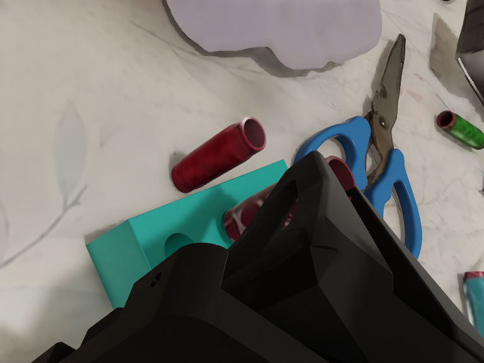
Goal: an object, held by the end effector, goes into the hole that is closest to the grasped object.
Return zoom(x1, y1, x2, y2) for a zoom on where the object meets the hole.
zoom(180, 200, 280, 300)
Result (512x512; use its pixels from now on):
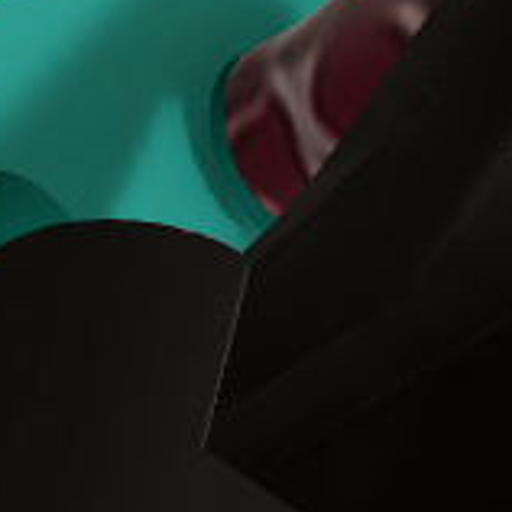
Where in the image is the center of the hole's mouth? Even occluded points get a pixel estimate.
(290, 150)
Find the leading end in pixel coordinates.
(293, 142)
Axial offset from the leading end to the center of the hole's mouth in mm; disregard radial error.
3.9 mm
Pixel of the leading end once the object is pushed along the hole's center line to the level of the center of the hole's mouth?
(264, 154)
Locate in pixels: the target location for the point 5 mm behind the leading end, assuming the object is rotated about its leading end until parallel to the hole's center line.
(332, 125)
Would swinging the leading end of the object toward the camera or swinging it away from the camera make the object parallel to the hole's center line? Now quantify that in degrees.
Toward, 0.4°
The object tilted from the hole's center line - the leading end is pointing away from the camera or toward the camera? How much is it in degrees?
Away, 0.4°
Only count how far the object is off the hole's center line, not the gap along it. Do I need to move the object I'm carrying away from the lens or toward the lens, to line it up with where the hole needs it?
I need to move it away from the lens.
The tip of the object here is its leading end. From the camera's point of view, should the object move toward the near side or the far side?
Toward the far side.
